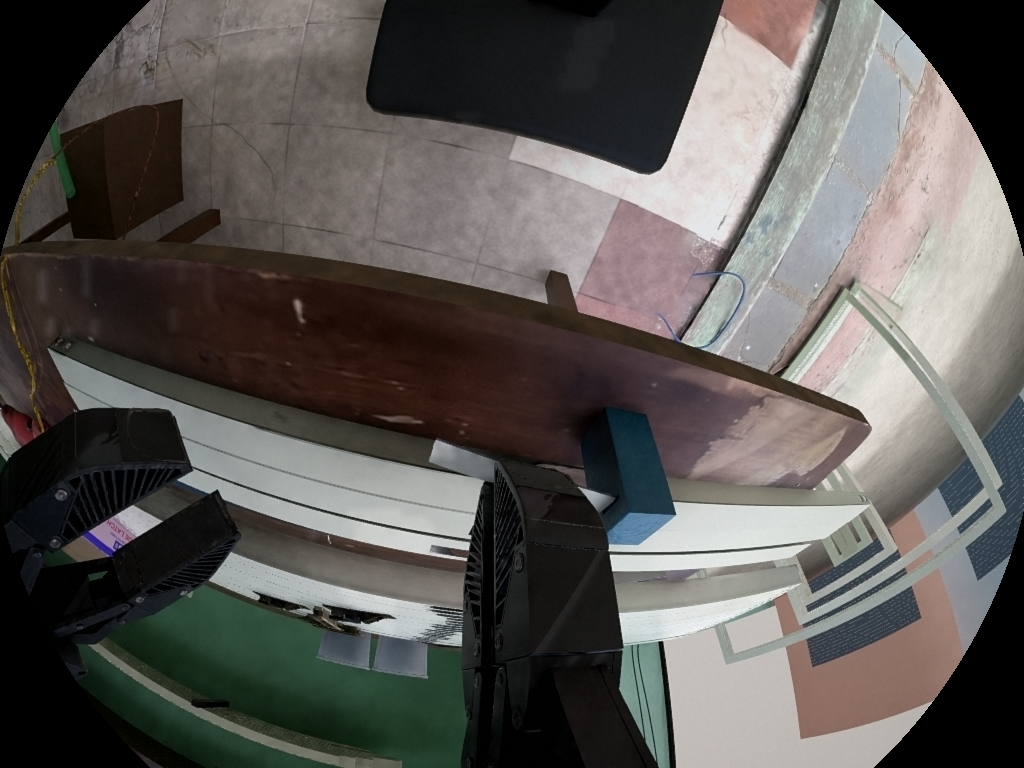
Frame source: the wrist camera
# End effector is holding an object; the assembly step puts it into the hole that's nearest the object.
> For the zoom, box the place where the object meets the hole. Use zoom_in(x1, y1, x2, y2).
zoom_in(540, 450, 640, 550)
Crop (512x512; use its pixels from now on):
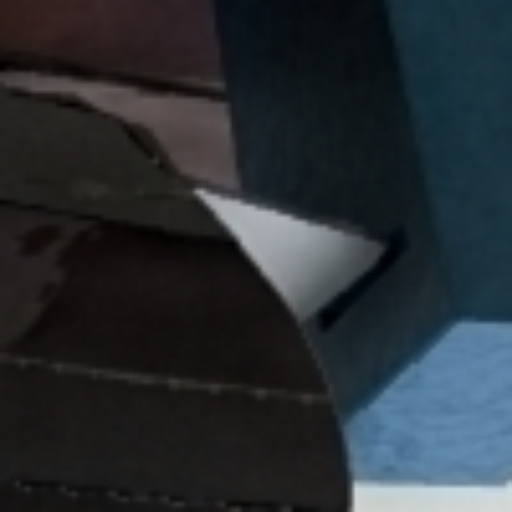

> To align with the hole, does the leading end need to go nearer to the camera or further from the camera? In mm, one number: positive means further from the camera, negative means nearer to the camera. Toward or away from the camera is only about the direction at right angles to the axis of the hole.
1.7

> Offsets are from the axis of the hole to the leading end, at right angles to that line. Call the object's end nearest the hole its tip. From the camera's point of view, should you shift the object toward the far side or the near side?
The far side

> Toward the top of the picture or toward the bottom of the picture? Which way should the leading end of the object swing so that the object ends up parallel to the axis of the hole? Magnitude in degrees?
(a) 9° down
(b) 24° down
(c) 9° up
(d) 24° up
c

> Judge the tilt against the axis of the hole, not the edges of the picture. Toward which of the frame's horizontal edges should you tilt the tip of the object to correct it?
Toward the top edge

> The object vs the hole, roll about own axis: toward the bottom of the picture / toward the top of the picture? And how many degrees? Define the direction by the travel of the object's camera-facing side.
up, 2°

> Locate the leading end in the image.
(345, 284)

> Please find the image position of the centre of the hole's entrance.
(361, 280)

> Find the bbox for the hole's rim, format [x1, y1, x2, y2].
[317, 221, 408, 335]

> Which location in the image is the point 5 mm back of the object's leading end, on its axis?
(294, 270)

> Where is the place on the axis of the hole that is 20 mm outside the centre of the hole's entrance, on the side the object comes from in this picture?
(142, 259)

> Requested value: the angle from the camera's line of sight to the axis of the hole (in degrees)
61°

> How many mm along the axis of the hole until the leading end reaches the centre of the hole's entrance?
2.4 mm

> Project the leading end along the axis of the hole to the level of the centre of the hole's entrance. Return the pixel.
(370, 286)
